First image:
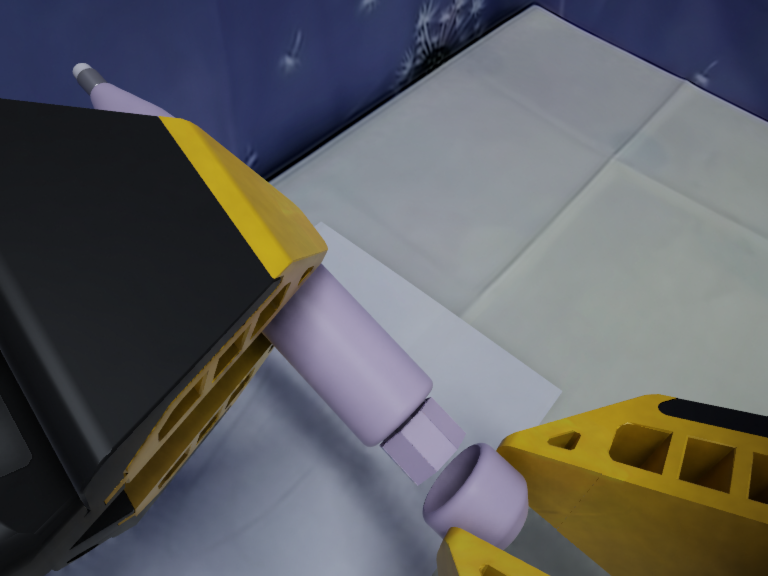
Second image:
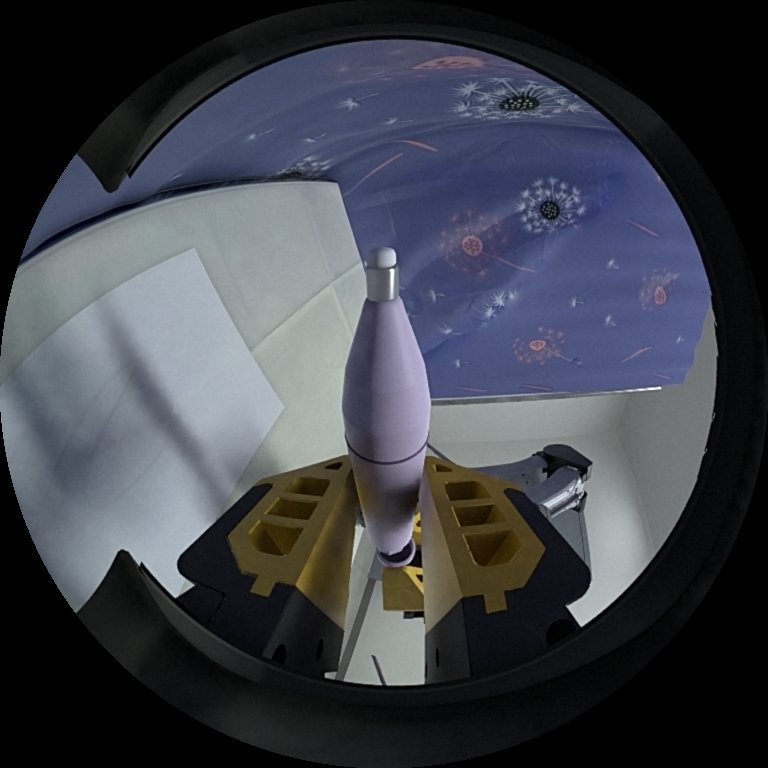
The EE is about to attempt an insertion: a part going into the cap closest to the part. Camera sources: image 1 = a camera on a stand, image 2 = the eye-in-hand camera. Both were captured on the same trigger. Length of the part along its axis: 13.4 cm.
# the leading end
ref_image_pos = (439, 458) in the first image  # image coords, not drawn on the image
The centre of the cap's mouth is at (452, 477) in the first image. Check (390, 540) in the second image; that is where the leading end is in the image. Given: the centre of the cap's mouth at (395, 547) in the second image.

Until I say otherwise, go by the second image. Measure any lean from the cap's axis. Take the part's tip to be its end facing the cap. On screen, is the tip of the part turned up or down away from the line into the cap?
down

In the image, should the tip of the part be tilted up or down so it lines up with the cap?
up

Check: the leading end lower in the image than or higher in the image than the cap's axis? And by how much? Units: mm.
Higher, 3 mm

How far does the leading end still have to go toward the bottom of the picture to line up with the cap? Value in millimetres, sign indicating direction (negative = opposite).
+3

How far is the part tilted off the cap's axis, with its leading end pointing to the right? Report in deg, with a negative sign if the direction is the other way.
0
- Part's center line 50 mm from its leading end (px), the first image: (293, 300)
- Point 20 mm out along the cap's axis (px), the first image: (384, 415)
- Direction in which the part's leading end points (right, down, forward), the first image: [0.69, 0.72, -0.12]
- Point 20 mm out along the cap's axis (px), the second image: (395, 538)
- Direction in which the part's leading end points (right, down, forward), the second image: [0.03, 0.79, 0.61]
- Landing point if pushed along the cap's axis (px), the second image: (390, 541)
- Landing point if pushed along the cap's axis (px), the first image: (452, 470)

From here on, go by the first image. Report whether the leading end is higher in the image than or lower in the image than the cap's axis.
Higher

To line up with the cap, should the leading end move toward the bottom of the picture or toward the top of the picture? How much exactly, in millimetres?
Down, 1 mm
